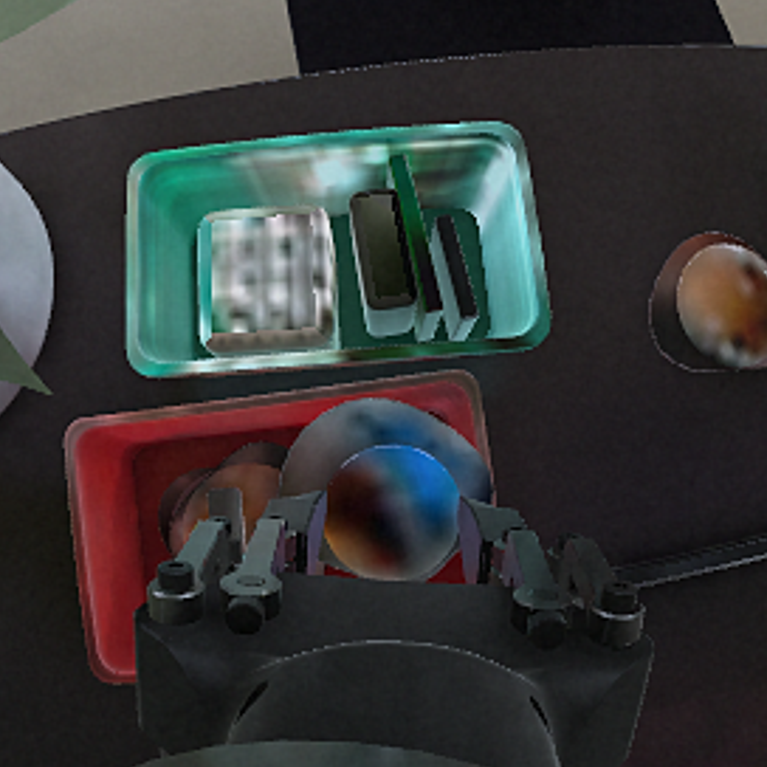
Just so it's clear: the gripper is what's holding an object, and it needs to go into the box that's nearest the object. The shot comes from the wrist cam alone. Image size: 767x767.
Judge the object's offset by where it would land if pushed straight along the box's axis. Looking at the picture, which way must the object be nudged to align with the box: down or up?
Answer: Down
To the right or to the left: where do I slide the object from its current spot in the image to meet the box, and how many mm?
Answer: To the left, 36 mm
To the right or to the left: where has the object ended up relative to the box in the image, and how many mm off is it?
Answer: To the right, 36 mm
